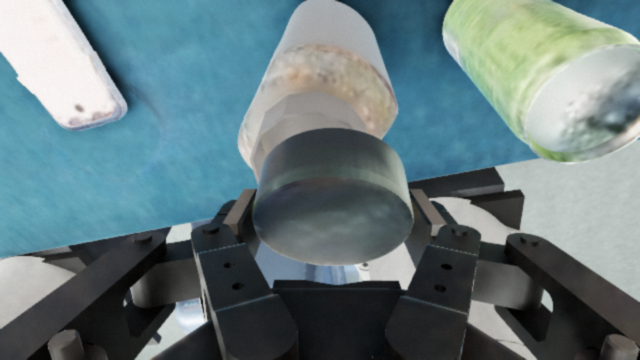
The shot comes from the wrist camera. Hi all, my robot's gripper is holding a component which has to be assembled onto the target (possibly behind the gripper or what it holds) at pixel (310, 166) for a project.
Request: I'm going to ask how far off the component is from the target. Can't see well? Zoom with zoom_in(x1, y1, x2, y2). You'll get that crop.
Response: zoom_in(170, 50, 430, 310)
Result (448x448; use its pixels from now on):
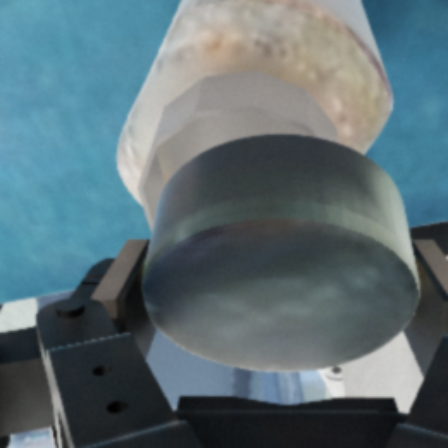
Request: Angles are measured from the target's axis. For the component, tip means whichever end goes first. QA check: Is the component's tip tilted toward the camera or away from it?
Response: The tip is tilted 12° toward the camera.
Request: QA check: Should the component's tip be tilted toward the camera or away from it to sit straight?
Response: The tip should be tilted 12° away from the camera.
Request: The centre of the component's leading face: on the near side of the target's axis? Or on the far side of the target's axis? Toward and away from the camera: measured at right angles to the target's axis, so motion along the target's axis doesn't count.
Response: Near side
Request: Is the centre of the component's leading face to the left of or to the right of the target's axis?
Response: Right
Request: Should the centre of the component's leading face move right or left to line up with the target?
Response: Left
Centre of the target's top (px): (242, 200)
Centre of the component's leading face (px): (279, 226)
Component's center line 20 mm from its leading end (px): (280, 293)
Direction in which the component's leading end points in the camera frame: [0.02, -0.76, 0.65]
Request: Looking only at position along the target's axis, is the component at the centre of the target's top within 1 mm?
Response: No
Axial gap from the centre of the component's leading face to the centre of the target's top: 12 mm
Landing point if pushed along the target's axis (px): (280, 199)
